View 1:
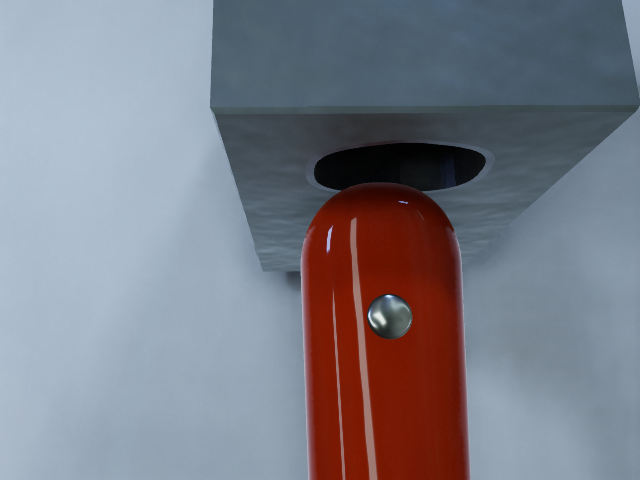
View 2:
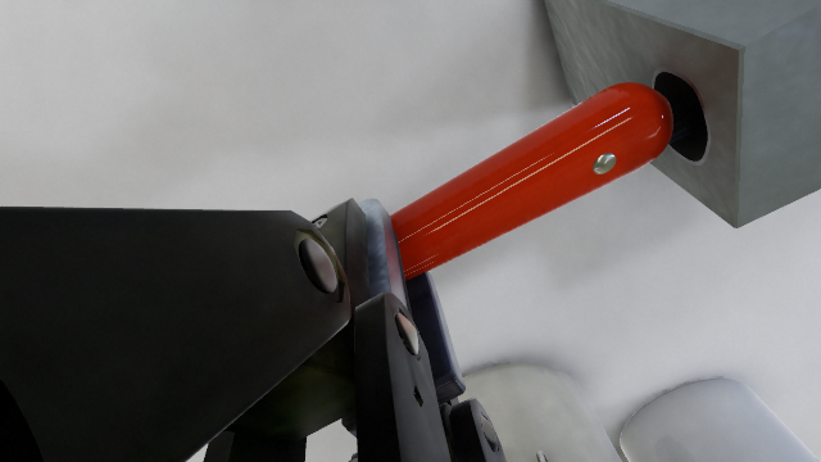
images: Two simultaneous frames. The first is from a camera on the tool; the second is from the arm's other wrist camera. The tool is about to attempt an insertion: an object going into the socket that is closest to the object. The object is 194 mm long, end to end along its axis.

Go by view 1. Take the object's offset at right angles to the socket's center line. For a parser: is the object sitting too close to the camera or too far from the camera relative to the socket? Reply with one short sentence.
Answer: It is too far from the camera.

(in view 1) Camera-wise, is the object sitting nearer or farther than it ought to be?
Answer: farther

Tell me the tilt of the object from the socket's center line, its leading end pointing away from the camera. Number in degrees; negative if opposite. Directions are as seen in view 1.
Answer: -1

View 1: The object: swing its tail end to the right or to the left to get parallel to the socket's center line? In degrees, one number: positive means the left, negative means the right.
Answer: -1
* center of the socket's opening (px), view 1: (398, 170)
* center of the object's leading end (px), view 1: (376, 186)
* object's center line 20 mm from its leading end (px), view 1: (383, 356)
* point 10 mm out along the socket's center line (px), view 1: (403, 253)
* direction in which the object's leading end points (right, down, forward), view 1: [-0.01, -0.97, 0.25]
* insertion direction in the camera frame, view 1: [-0.02, -0.96, 0.27]
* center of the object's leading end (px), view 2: (665, 107)
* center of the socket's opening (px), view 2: (679, 118)
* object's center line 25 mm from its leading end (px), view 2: (548, 168)
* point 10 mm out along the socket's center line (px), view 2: (630, 144)
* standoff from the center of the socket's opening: 1.1 mm
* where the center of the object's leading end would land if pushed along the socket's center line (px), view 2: (670, 104)
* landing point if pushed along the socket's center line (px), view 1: (376, 178)
